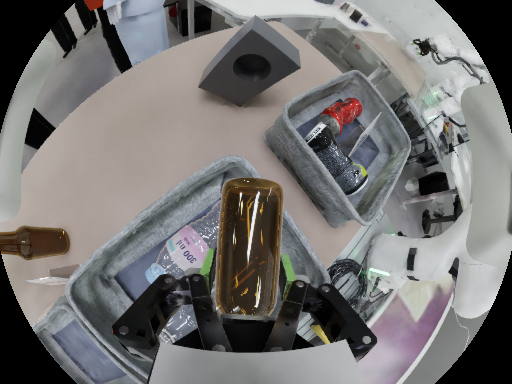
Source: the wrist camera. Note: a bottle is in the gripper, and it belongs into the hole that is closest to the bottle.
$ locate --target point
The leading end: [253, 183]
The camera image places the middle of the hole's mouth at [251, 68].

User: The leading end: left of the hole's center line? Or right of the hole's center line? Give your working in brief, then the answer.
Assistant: Leading end at [253, 183], hole at [251, 68]
Gap along the axis ≈ 174.9 mm
Pushed straight in, it lands at [264, 56]
Its miss has a component of 11.1 px right
Scale that way ≈ 0.73 px/mm
Offset = 11.1 / 0.73 = 15.2 mm
Final answer: Right
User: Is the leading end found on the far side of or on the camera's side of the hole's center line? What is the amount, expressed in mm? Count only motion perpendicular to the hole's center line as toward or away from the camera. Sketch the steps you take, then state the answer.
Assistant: Leading end at [253, 183], hole at [251, 68]
Gap along the axis ≈ 174.9 mm
Pushed straight in, it lands at [264, 56]
Its miss has a component of 13.9 px towards the camera
Scale that way ≈ 0.53 px/mm
Offset = 13.9 / 0.53 = 26.2 mm
Final answer: Camera's side, 26.2 mm
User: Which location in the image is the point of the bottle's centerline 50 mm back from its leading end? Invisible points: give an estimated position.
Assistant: [249, 242]
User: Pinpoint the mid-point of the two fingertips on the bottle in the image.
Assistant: [247, 259]
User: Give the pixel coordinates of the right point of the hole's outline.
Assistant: [271, 70]
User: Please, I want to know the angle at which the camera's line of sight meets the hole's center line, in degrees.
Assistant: 40°
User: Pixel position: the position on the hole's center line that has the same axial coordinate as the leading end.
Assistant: [236, 188]
